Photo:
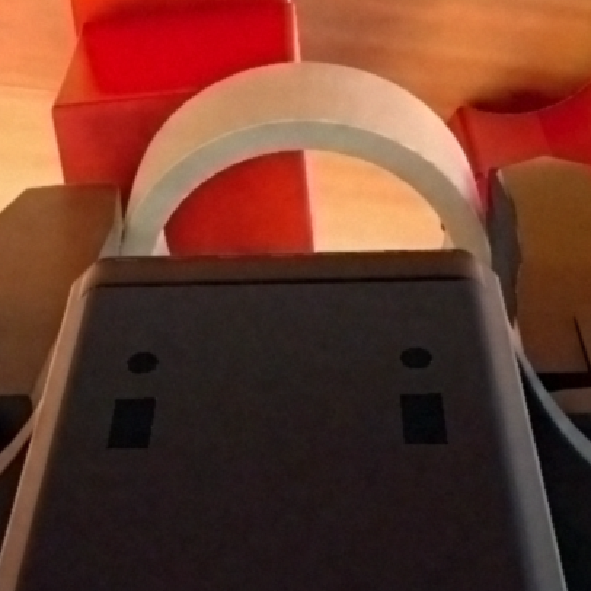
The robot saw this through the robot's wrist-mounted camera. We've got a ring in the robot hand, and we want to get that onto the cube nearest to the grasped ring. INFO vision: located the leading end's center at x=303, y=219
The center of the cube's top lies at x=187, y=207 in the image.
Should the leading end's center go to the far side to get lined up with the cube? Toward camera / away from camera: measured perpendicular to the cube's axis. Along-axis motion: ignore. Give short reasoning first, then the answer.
Leading end at x=303, y=219, cube at x=187, y=207
Gap along the axis ≈ 3.6 mm
Pushed straight on, it lands at x=303, y=205
Its miss has a component of 9.3 px to the near side
Scale that way ≈ 7.39 px/mm
Offset = 9.3 / 7.39 = 1.3 mm
So: yes
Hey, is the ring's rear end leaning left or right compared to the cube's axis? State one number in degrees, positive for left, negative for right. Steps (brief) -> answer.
Leading end at x=303, y=219
10 mm back along its center line: x=303, y=264
If it were straight, that would be at x=304, y=261
The difference has a component of 0.6 px left
At about 8.98 px/mm, that's 0.6 / 8.98 = 0.1 mm
Its rear end leans asin(0.1 / 10) = 1° that way, so its leading end points right
So: 1
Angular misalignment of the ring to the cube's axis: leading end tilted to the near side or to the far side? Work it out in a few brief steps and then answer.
If it were straight, the ring would be seen about 28° from end-on
It's seen about 30° from end-on
Its rear end leans 30 - 28 = 2° to the far side, so its leading end points to the near side
So: near side
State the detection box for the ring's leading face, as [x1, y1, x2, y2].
[132, 60, 478, 362]
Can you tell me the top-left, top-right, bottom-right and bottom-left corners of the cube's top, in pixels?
x=47, y=106, x=297, y=84, x=319, y=302, x=85, y=321
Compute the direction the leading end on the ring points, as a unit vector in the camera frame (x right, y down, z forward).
[0.04, -0.43, 0.90]
